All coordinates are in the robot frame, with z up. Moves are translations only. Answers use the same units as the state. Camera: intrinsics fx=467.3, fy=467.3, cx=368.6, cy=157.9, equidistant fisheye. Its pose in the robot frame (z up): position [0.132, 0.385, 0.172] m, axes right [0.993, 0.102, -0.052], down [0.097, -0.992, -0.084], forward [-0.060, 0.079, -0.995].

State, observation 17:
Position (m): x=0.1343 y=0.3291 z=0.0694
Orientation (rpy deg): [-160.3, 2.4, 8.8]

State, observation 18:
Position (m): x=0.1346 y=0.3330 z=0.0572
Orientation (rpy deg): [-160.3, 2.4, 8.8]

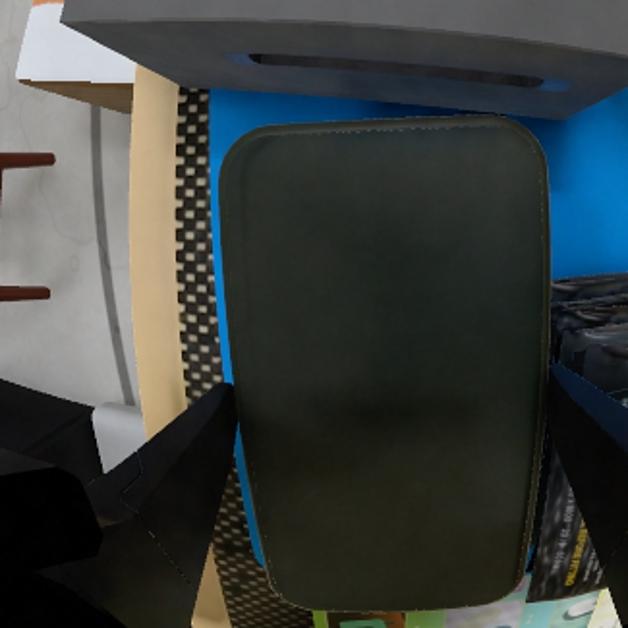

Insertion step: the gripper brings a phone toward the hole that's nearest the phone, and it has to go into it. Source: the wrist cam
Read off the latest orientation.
[-160.3, 2.4, 8.8]
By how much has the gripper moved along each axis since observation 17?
x=0.0003 y=0.0039 z=-0.0122
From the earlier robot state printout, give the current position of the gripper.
x=0.1346 y=0.3330 z=0.0572
